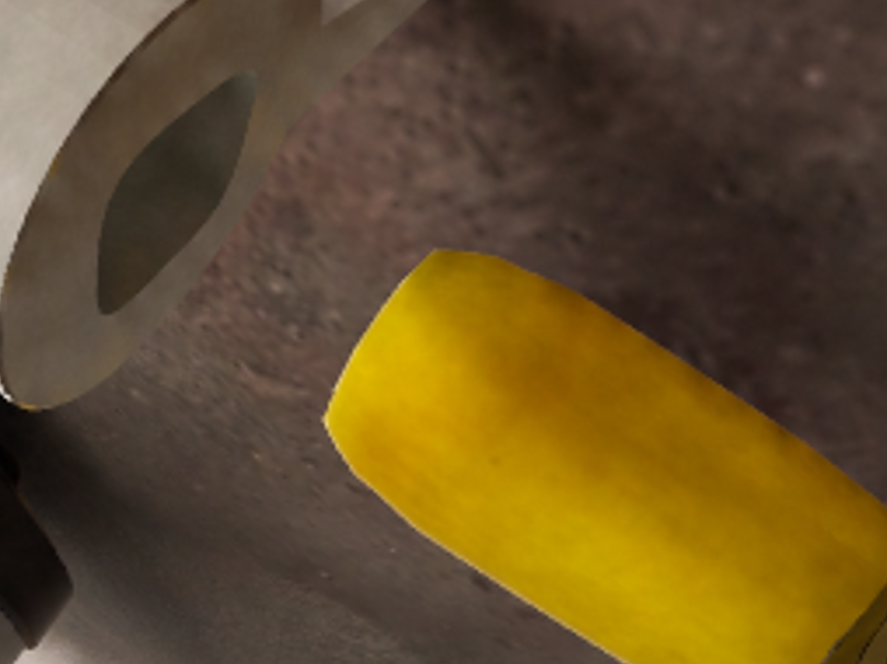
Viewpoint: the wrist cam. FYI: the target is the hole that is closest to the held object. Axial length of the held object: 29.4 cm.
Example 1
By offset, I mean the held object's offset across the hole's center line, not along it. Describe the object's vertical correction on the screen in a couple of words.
Move it up
